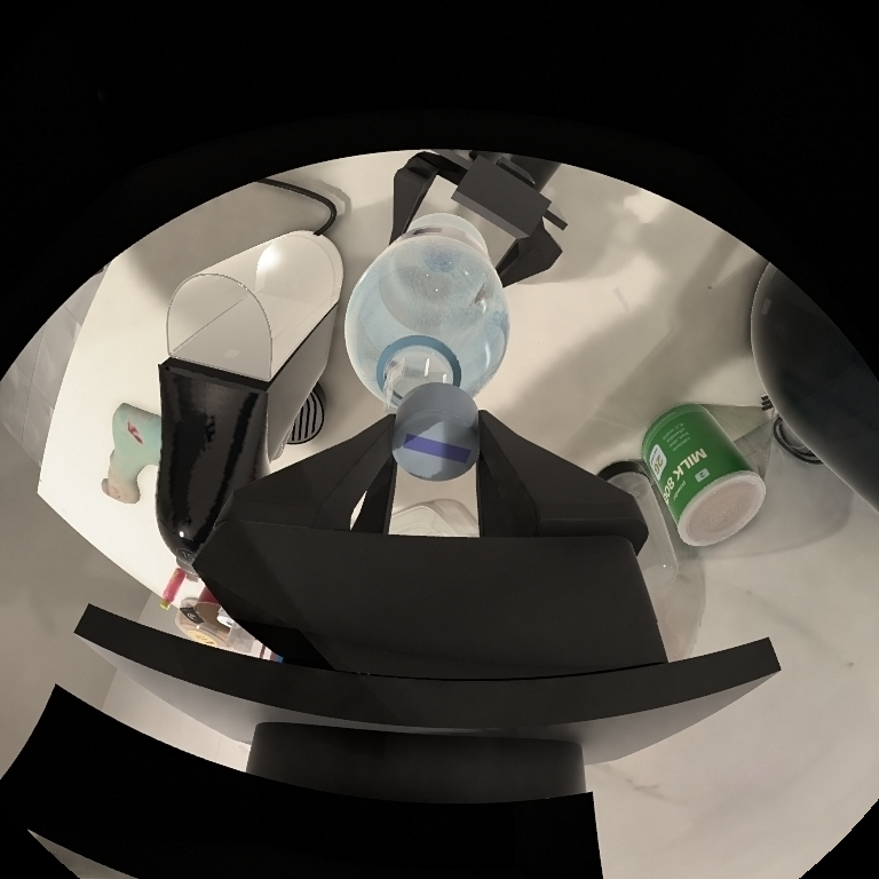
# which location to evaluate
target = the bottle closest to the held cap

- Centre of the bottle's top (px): (413, 402)
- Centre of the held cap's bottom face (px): (437, 419)
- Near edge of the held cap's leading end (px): (443, 382)
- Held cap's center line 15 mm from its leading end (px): (435, 445)
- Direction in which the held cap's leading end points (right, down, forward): [0.04, -0.58, 0.81]
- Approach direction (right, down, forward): [0.04, -0.60, 0.80]
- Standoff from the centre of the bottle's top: 0.0029 m
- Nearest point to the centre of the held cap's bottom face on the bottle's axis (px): (412, 406)
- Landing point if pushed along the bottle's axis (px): (438, 414)

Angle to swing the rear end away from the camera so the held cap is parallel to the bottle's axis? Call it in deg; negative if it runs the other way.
1

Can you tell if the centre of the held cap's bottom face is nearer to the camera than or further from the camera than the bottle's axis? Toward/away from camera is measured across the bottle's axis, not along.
Further

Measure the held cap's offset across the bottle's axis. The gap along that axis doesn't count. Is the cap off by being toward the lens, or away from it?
Away from the lens, 3.9 mm.
